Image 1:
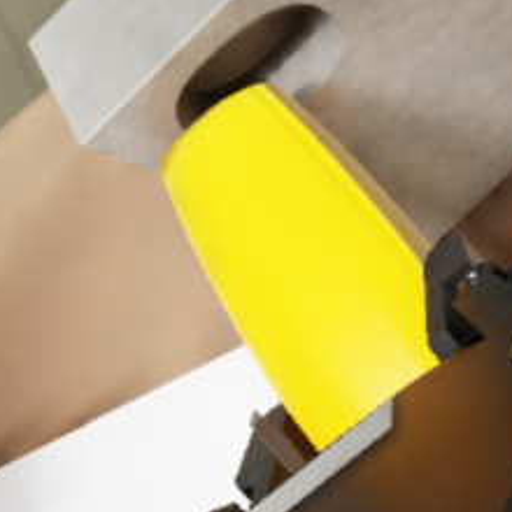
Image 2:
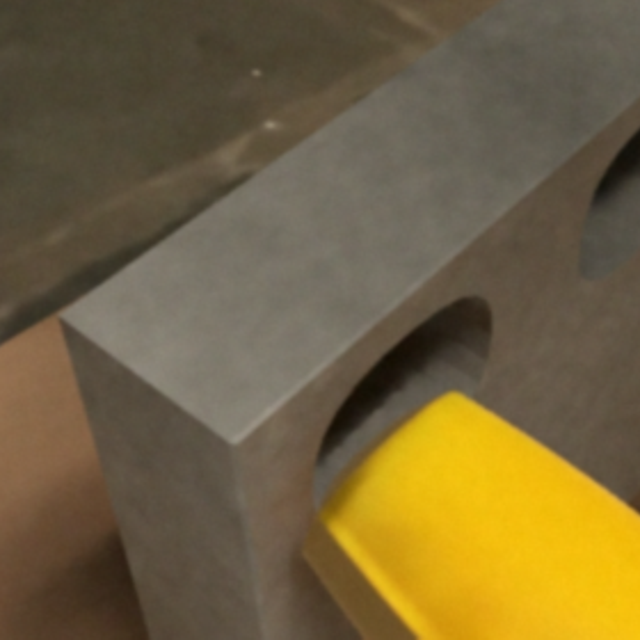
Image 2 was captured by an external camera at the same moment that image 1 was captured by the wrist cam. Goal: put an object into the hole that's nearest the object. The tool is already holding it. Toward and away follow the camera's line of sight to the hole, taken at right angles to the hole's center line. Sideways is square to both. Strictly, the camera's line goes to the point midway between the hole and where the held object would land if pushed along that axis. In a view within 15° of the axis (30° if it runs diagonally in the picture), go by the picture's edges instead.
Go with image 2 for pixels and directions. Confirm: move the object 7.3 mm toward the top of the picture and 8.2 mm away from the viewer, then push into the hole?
No. Tilt the object's tail end 7° toward the top of the picture and 11° toward the viewer, pivoting on its leading end. Then make that move, and slide it straight in.
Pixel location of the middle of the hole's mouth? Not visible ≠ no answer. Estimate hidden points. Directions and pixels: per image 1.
(263, 76)
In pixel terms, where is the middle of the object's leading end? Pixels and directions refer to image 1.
(215, 120)
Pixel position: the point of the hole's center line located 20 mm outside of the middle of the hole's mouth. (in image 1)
(315, 155)
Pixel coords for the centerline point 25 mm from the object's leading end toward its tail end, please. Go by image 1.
(294, 232)
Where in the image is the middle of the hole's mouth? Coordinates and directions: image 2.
(407, 408)
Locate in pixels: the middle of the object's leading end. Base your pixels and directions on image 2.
(364, 456)
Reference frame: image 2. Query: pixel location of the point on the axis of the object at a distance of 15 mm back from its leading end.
(461, 546)
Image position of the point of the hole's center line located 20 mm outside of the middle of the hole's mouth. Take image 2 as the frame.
(539, 497)
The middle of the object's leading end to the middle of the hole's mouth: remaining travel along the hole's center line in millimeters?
2.6 mm
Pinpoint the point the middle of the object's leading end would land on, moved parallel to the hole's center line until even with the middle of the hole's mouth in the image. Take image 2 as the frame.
(347, 444)
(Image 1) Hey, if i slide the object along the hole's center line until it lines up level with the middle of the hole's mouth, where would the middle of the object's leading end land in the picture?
(208, 110)
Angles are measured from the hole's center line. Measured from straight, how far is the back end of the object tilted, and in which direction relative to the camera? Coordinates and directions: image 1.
13°, away from the camera
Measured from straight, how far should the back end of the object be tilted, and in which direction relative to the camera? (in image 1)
13°, toward the camera
